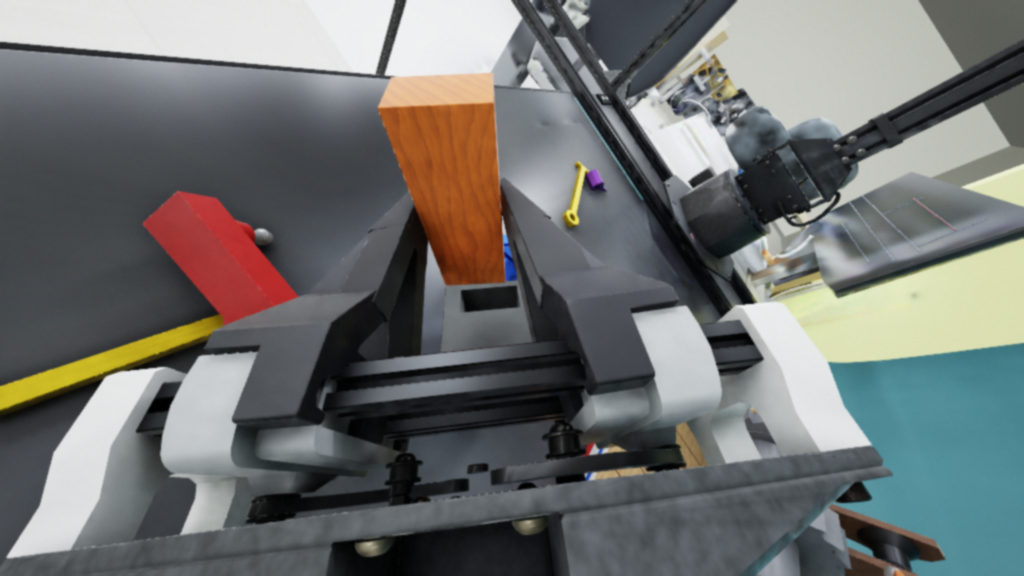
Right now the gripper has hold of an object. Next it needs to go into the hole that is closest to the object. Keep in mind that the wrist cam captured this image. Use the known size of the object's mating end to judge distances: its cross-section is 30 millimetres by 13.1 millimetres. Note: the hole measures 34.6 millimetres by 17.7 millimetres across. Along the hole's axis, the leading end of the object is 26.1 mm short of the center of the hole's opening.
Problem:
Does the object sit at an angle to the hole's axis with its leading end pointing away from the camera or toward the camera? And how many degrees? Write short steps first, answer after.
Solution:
Leading end at (476, 277)
50 mm back along its center line: (460, 196)
If it were straight, that would be at (461, 185)
The difference has a component of 9.5 px toward the camera
At about 1.28 px/mm, that's 9.5 / 1.28 = 7.4 mm
Its rear end leans asin(7.4 / 50) = 9° that way, so its leading end points away from the camera
Answer: Away, 9°

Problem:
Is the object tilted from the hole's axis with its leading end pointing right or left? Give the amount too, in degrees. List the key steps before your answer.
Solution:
Leading end at (476, 277)
50 mm back along its center line: (460, 196)
If it were straight, that would be at (461, 185)
The difference has a component of 2.4 px left
At about 2.64 px/mm, that's 2.4 / 2.64 = 0.9 mm
Its rear end leans asin(0.9 / 50) = 1° that way, so its leading end points right
Answer: Right, 1°

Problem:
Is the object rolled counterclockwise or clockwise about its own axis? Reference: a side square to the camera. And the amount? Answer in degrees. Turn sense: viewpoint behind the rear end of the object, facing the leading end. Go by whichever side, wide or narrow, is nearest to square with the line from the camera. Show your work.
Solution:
Across its leading end, its midline runs from (446, 278) to (505, 275)
Square to the camera, that would run from (446, 282) to (504, 271)
So it's rolled about 10° clockwise
Answer: Clockwise, 10°

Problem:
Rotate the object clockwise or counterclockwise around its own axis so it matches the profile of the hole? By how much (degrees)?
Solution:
Counterclockwise, 3°

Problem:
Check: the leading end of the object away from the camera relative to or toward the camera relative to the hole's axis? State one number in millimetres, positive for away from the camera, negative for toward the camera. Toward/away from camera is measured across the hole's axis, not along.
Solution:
-7.7

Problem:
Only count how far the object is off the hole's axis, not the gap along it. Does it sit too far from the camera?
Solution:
No.
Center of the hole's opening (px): (489, 298)
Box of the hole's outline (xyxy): [460, 285, 520, 312]
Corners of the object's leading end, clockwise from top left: (447, 270), (504, 268), (505, 283), (445, 286)
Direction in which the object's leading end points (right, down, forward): [0.02, 0.57, 0.82]
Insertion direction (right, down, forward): [0.03, 0.69, 0.72]
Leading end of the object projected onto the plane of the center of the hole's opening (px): (481, 309)
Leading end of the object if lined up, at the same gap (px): (485, 265)
